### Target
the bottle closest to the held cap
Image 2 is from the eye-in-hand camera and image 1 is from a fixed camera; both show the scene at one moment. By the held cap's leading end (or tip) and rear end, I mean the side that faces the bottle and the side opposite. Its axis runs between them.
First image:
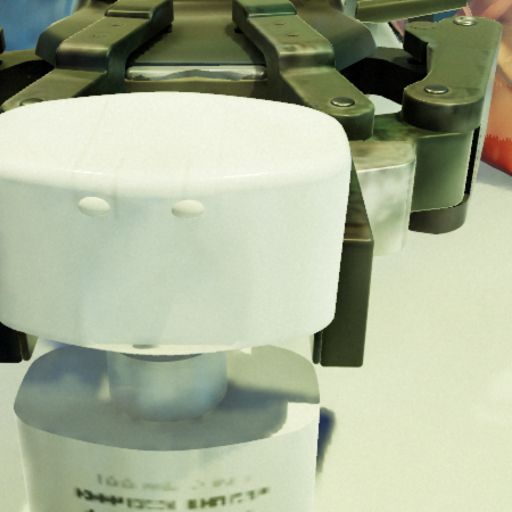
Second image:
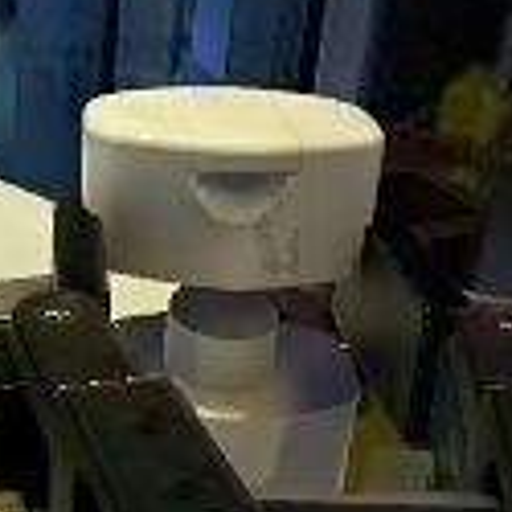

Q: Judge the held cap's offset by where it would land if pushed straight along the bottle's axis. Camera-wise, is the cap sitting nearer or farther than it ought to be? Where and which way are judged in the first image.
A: nearer
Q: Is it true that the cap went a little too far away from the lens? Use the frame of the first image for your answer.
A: No
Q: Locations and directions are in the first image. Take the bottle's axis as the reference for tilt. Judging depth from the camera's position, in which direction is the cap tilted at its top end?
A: Toward the camera's position
